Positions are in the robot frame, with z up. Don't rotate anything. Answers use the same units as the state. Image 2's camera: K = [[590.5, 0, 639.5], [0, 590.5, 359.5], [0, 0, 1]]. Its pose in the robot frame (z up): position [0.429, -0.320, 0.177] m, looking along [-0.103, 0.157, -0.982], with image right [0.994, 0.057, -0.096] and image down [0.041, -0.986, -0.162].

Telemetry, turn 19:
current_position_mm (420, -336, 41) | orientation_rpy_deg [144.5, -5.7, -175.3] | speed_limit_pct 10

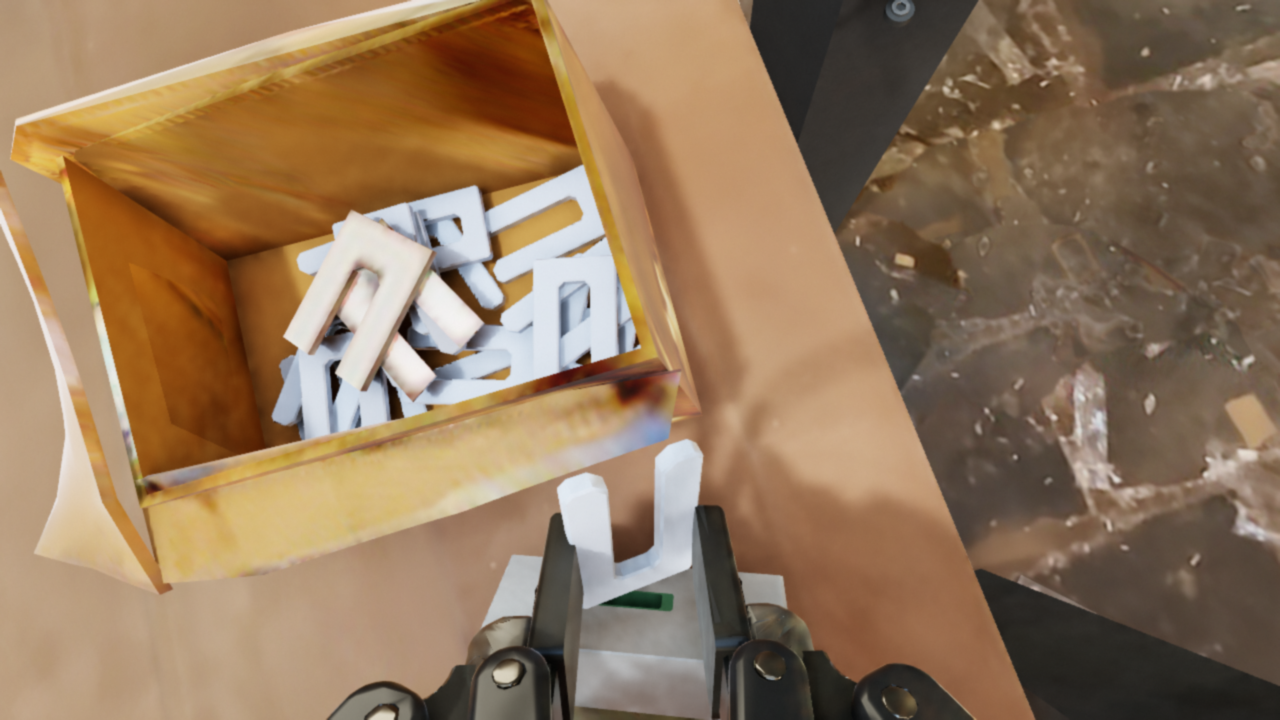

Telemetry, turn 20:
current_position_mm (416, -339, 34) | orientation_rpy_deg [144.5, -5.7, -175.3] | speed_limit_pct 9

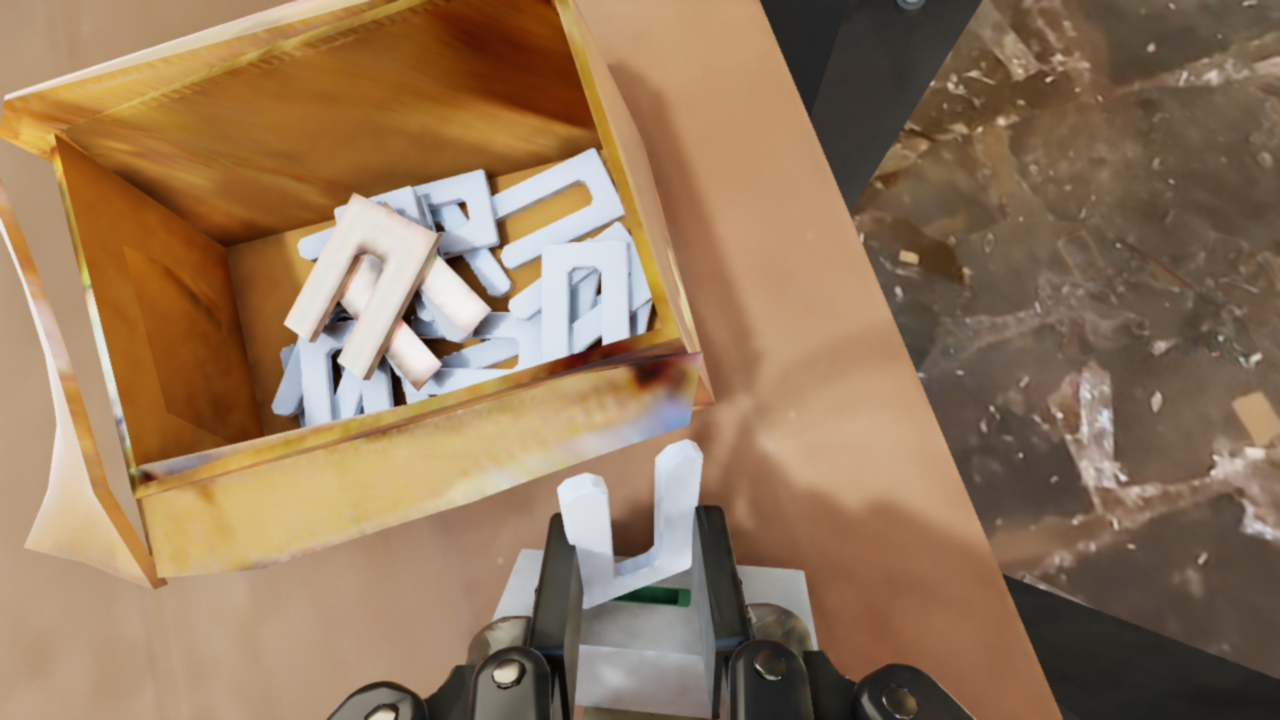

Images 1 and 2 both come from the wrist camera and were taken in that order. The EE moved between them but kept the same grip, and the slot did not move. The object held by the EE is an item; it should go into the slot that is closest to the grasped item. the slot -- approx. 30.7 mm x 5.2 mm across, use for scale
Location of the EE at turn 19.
(420, -336, 41)

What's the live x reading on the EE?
416 mm

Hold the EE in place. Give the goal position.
(416, -339, 34)

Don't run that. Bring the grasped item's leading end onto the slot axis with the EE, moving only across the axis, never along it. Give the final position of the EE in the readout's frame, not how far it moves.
(412, -336, 30)
